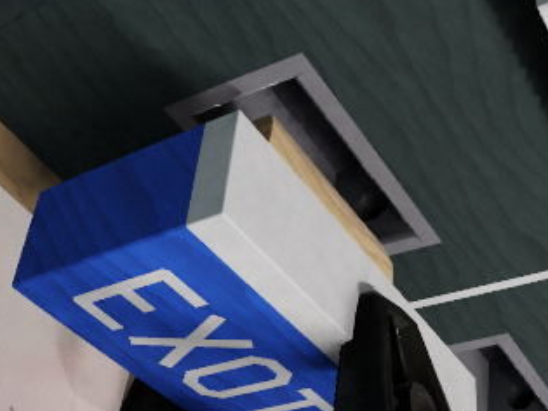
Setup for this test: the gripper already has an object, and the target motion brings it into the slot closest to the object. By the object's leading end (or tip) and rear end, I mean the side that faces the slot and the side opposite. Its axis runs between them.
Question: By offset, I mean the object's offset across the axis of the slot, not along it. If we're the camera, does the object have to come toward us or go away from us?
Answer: away from us

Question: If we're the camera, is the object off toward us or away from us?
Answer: toward us

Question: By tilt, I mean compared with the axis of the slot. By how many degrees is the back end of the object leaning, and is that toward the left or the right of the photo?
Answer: 5°, toward the right.

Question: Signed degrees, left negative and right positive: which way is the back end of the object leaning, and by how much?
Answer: +5°

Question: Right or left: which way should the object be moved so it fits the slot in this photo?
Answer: right
